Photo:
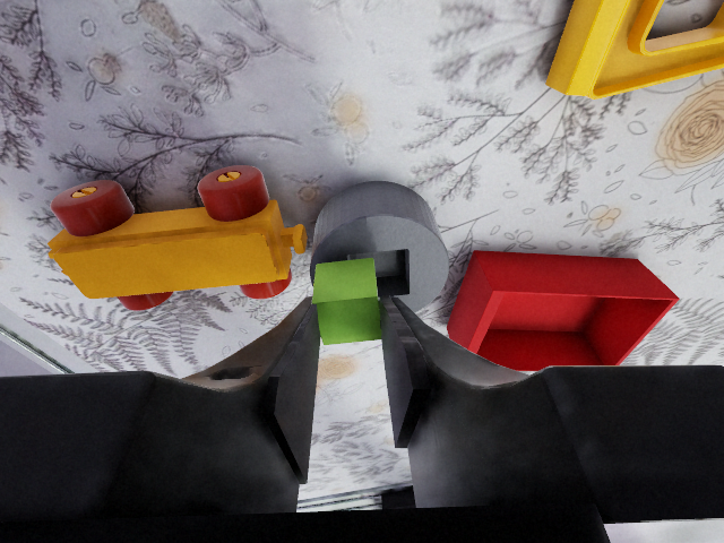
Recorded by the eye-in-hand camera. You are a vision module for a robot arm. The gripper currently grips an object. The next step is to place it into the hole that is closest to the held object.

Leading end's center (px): (348, 282)
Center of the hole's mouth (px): (379, 275)
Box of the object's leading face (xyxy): [315, 256, 378, 304]
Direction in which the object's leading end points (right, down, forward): [-0.04, -0.62, 0.78]
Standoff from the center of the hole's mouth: 4.4 mm
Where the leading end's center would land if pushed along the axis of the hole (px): (348, 275)
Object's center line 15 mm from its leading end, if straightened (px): (348, 305)

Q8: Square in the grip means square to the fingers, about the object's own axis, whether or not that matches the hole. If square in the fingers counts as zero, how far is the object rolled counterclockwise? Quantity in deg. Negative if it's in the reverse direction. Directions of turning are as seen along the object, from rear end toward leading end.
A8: +7

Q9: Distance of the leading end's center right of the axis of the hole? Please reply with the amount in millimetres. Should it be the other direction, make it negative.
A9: -14.4

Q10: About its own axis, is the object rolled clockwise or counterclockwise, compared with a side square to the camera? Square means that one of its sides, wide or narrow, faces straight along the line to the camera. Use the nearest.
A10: Counterclockwise

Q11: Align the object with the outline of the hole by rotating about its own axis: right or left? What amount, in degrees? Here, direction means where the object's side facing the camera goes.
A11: 1 degree right

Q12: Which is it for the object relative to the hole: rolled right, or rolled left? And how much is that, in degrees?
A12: 1 degree left

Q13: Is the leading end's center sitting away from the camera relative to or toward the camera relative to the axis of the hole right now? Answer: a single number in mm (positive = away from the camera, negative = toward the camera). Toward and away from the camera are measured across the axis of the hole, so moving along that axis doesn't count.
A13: -1.1

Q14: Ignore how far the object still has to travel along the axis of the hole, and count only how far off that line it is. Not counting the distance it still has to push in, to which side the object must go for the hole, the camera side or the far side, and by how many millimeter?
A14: To the far side, 1.1 mm.
